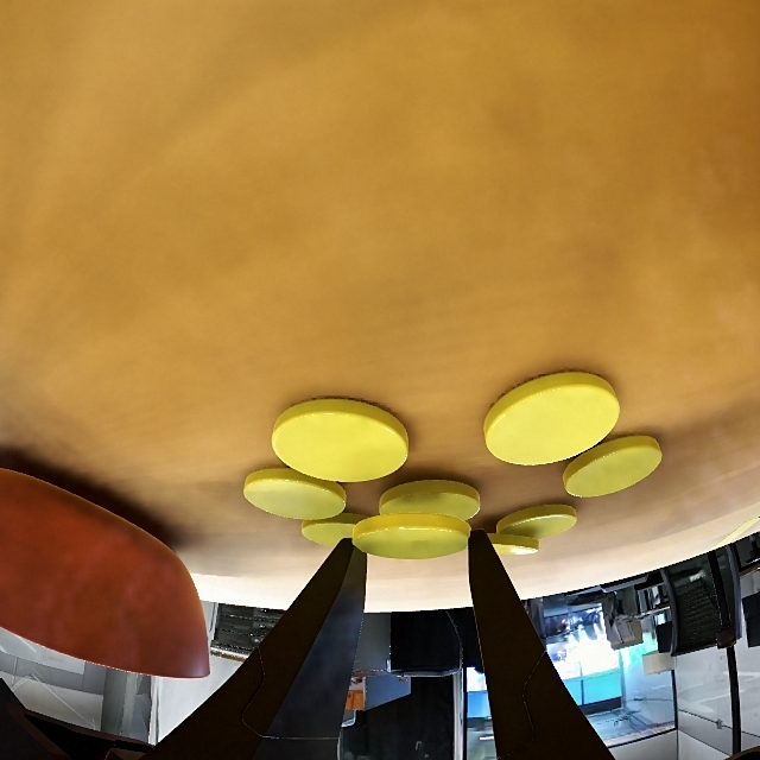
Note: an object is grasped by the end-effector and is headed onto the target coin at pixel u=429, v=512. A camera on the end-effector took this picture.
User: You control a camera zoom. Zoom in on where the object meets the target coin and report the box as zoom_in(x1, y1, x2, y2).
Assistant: zoom_in(280, 340, 560, 620)
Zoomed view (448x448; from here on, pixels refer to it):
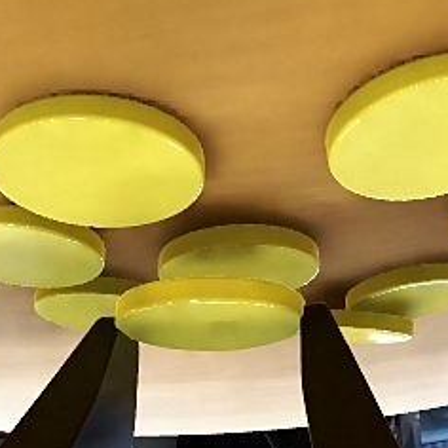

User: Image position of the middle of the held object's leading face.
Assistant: (210, 307)

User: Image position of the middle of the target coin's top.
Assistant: (238, 276)

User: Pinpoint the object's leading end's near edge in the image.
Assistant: (207, 274)

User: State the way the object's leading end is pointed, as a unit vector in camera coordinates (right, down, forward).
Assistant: [0.04, -0.77, 0.64]

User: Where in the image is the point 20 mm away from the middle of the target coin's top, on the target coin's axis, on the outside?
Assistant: (242, 387)

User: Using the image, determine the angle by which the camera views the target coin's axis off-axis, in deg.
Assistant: 69 deg

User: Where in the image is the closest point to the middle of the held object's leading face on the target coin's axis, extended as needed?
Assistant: (240, 328)

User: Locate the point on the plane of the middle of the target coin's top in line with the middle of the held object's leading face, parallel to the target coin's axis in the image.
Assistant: (209, 249)

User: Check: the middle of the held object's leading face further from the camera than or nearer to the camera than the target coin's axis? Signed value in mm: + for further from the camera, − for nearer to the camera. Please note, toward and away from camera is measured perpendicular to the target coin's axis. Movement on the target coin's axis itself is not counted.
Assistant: -12.8

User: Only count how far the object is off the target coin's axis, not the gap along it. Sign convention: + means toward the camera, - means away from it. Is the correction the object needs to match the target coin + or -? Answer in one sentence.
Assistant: The correction is -.

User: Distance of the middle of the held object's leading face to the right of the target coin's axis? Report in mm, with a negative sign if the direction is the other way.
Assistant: -4.7

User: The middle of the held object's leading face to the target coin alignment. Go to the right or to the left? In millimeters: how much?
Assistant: Right, 4.7 mm
